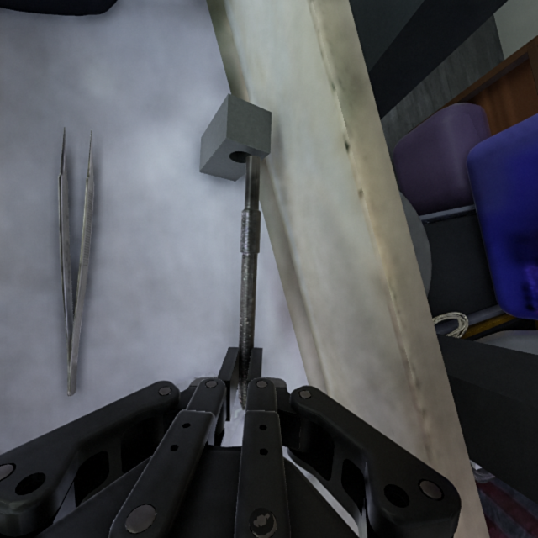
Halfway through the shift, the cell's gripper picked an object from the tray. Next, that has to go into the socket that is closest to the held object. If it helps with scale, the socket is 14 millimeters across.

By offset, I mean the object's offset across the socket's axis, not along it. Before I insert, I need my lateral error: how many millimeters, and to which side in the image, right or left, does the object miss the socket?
7 mm, right

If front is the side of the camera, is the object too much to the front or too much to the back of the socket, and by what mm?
Too much to the front, 6 mm.

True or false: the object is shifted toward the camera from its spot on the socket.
True

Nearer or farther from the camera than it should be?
nearer

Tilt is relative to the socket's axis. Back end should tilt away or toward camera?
toward

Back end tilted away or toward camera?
away
